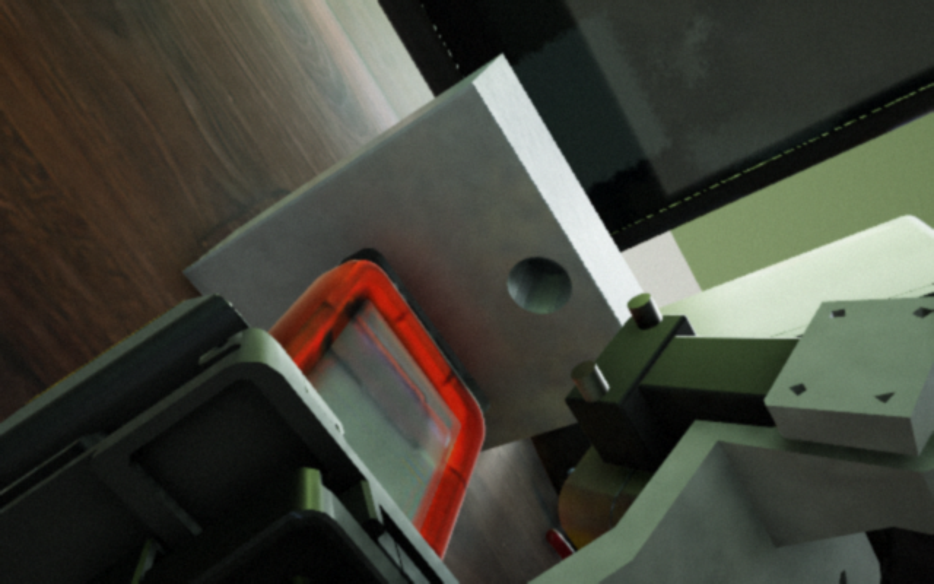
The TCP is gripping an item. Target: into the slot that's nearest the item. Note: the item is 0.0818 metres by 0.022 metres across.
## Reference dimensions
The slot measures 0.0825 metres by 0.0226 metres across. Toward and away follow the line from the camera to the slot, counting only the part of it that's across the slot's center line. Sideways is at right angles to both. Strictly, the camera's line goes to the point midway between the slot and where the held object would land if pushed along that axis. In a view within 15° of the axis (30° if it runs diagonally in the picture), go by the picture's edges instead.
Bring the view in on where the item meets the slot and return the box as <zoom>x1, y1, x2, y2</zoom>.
<zoom>200, 100, 560, 460</zoom>
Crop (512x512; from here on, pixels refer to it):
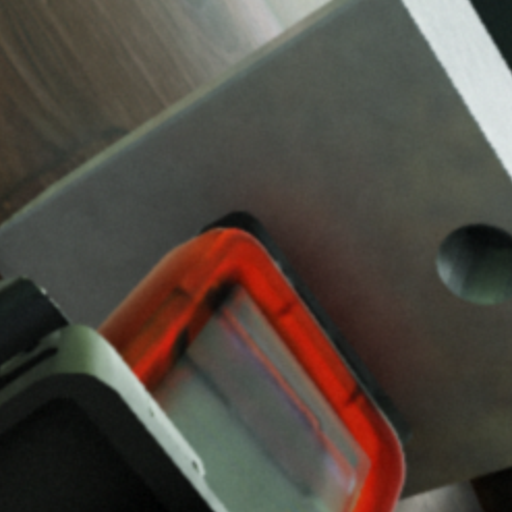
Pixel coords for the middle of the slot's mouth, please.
(305, 341)
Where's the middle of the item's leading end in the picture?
(303, 348)
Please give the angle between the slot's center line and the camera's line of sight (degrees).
41
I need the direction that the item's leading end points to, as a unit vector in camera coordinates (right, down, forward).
[0.26, -0.51, 0.82]
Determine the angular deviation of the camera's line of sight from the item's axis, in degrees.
41
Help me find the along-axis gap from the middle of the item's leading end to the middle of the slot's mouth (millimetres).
14.2
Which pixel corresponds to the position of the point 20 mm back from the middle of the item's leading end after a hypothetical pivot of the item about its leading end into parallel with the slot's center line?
(275, 398)
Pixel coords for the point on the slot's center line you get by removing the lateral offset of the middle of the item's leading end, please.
(288, 373)
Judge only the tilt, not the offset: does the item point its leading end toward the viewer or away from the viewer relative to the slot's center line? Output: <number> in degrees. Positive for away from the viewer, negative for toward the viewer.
0
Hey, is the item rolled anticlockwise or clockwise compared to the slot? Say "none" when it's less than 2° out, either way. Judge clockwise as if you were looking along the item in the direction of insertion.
none
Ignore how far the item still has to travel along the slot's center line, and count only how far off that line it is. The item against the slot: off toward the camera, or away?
toward the camera
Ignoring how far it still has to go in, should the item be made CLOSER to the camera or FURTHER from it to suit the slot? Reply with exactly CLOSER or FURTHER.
FURTHER
